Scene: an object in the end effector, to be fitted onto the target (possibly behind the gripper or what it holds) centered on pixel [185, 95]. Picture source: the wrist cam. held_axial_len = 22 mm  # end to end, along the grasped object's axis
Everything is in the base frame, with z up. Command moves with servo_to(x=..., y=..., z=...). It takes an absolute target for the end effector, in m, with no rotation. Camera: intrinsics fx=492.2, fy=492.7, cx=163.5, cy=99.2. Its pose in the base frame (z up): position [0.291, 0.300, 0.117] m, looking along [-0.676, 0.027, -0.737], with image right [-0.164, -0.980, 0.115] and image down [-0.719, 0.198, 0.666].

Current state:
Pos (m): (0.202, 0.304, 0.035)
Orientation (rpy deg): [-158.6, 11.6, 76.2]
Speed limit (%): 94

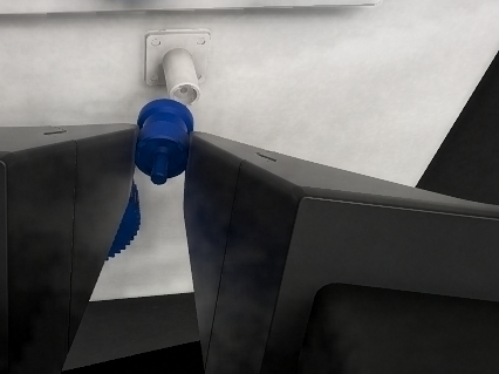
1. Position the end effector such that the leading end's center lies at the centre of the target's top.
servo_to(x=0.205, y=0.298, z=0.030)
